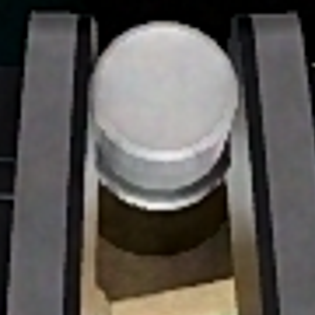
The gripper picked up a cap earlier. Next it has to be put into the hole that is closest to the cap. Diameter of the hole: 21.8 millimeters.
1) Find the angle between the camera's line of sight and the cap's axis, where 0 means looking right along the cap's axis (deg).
15.1

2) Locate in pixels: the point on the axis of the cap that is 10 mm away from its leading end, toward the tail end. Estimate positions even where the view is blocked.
(162, 112)

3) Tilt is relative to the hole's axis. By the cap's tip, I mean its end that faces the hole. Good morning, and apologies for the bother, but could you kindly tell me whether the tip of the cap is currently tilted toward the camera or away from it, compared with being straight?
Away

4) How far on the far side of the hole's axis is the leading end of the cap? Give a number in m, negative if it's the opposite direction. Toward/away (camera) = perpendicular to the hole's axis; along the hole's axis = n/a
0.0004

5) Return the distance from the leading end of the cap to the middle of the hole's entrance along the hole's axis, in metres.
0.0142

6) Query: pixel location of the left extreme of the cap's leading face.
(84, 130)

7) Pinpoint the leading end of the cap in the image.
(160, 136)

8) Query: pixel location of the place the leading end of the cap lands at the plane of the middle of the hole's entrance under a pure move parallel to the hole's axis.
(158, 176)

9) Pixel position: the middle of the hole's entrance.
(155, 178)

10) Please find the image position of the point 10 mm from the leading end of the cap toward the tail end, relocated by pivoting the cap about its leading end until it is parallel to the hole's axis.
(162, 101)

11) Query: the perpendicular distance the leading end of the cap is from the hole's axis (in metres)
0.0005
